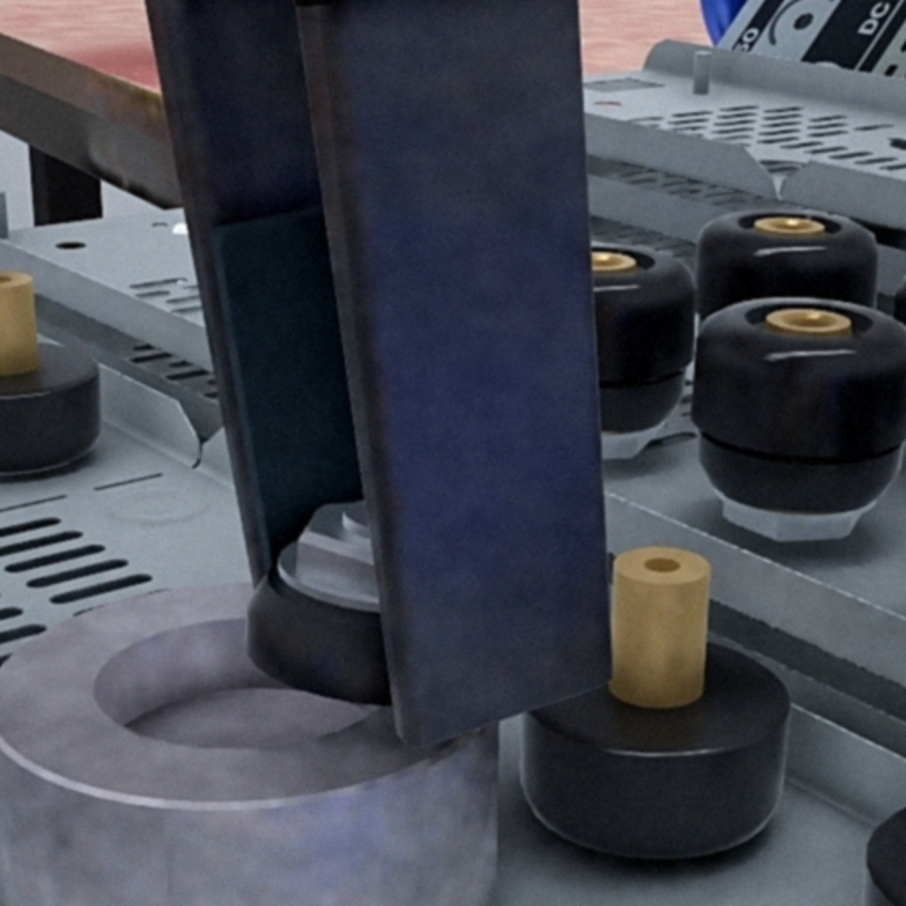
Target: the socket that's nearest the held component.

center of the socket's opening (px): (246, 678)
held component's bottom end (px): (387, 651)
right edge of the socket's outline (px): (396, 674)
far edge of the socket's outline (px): (249, 617)
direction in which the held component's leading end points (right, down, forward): [-0.11, 0.95, 0.30]
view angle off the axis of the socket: 64°
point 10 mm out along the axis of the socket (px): (243, 593)
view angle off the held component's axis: 69°
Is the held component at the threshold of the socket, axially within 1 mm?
no
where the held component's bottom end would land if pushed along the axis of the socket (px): (388, 693)
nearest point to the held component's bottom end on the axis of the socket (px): (244, 636)
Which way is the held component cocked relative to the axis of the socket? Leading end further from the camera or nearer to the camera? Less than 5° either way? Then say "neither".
neither
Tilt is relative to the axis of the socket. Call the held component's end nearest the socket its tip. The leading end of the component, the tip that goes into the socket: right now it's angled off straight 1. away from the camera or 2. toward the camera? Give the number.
2
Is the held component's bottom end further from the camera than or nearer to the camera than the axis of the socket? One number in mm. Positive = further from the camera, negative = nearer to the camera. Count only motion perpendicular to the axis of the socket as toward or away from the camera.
-5
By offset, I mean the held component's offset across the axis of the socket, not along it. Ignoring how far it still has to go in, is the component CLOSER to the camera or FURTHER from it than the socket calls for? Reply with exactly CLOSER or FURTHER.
CLOSER
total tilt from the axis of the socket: 6°
